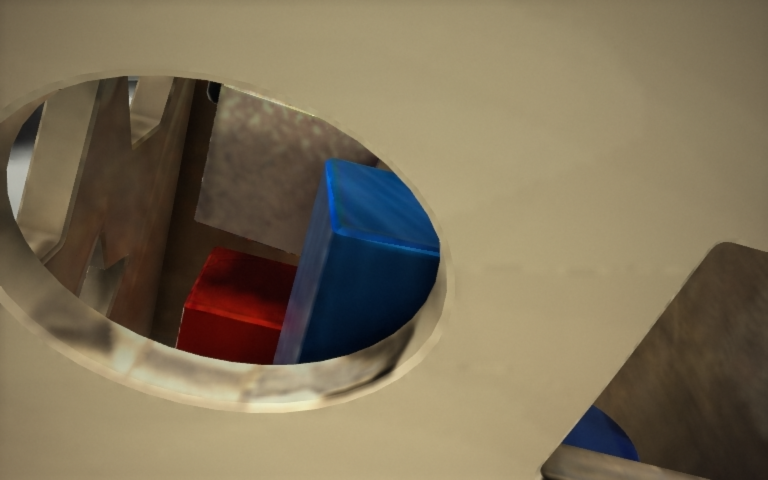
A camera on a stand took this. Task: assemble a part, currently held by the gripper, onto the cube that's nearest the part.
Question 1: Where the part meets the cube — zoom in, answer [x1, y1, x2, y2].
[50, 40, 410, 400]
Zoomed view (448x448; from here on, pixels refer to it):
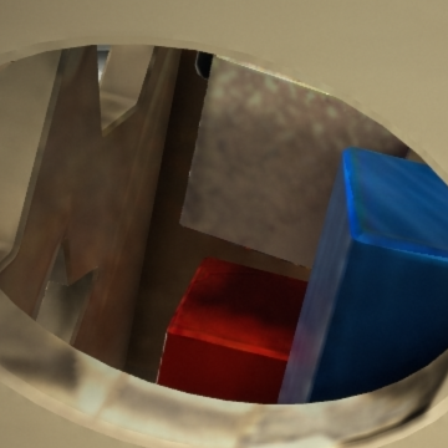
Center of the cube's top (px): (269, 307)
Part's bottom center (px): (293, 220)
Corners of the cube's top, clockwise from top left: (203, 253), (355, 291), (347, 371), (165, 328)
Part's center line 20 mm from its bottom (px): (324, 108)
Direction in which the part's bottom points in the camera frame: [-0.30, 0.85, 0.43]
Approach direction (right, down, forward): [-0.28, 0.89, 0.37]
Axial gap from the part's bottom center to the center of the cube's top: 16.7 mm
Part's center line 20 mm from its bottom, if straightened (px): (322, 105)
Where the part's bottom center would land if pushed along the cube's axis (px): (271, 308)
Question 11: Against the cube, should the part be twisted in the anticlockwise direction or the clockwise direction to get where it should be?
anticlockwise
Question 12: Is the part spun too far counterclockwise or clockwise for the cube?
Clockwise
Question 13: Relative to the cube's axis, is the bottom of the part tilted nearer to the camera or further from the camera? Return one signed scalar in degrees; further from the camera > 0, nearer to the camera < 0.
3.8
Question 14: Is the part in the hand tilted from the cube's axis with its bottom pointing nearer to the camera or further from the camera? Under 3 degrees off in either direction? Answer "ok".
Further
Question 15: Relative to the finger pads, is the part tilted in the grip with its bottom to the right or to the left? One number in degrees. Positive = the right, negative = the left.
-0.5
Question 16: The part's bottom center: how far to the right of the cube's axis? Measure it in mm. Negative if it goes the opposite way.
0.3
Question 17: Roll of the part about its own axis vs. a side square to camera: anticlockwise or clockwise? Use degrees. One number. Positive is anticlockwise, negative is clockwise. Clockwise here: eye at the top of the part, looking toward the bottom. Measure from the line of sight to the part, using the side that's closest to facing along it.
-7.3
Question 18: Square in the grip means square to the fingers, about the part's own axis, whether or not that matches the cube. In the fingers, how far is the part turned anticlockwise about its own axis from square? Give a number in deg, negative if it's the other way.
-7.6
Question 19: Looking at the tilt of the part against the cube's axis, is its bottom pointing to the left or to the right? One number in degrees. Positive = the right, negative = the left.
-1.1
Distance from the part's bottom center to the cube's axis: 0.3 mm
